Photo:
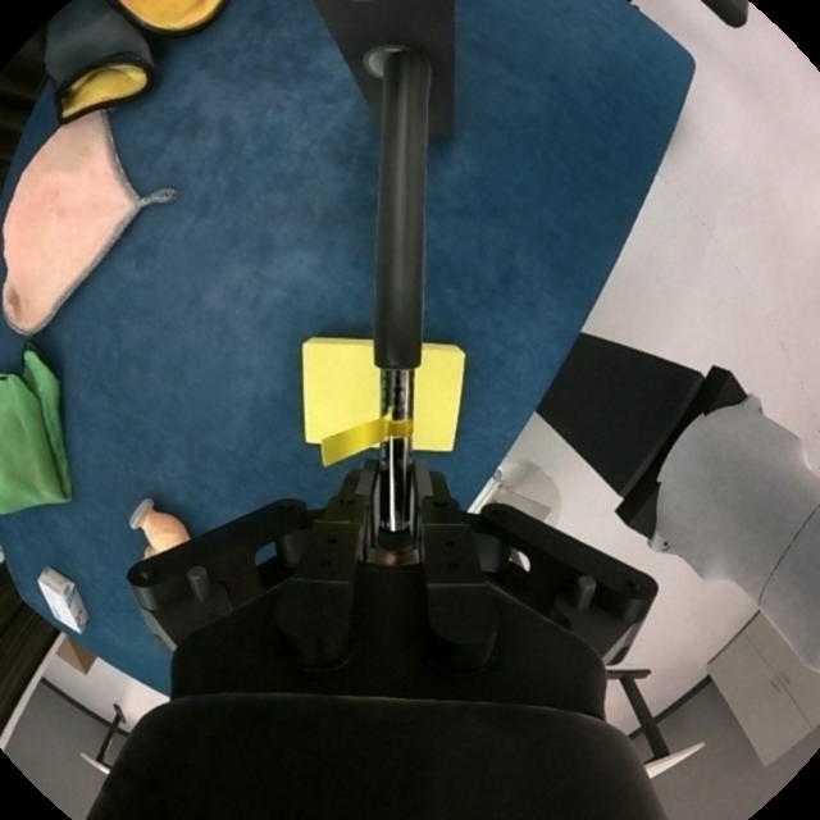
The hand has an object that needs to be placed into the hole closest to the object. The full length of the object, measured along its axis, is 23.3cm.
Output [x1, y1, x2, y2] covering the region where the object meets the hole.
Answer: [270, 0, 590, 320]
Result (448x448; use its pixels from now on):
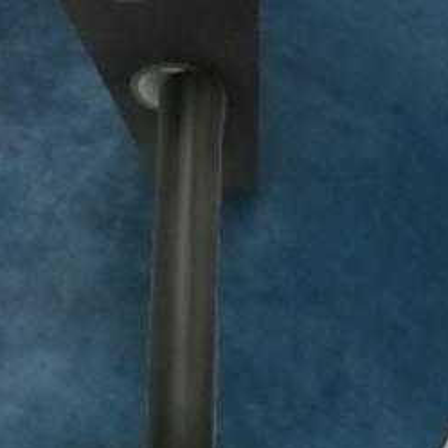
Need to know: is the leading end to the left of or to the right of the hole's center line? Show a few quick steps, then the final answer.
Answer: Leading end at [192, 90], hole at [171, 89]
Gap along the axis ≈ 5.4 mm
Pushed straight in, it lands at [192, 77]
Its miss has a component of 20.8 px to the right
Scale that way ≈ 3.33 px/mm
Offset = 20.8 / 3.33 = 6.2 mm
So: Right
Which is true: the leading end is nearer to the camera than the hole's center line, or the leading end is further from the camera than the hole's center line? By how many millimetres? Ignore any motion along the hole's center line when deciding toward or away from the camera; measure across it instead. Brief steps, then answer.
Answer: Leading end at [192, 90], hole at [171, 89]
Gap along the axis ≈ 5.4 mm
Pushed straight in, it lands at [192, 77]
Its miss has a component of 11.4 px nearer to the camera
Scale that way ≈ 1.66 px/mm
Offset = 11.4 / 1.66 = 6.9 mm
So: Nearer, 6.9 mm
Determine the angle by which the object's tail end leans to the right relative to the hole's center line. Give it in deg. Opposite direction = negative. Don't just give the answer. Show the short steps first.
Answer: Leading end at [192, 90]
50 mm back along its center line: [187, 223]
If it were straight, that would be at [191, 230]
The difference has a component of 4.6 px to the left
At about 3.72 px/mm, that's 4.6 / 3.72 = 1.2 mm
Its tail end leans asin(1.2 / 50) = 1° that way, so its leading end points to the right
So: -1
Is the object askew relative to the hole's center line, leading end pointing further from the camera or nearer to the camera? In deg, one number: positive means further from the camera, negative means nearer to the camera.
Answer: 6
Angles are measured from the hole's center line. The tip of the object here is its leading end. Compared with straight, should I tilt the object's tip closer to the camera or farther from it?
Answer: Closer to the camera.
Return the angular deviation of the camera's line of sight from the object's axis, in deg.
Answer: 49 degrees
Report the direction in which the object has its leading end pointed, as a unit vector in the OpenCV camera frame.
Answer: [0.03, -0.97, -0.23]
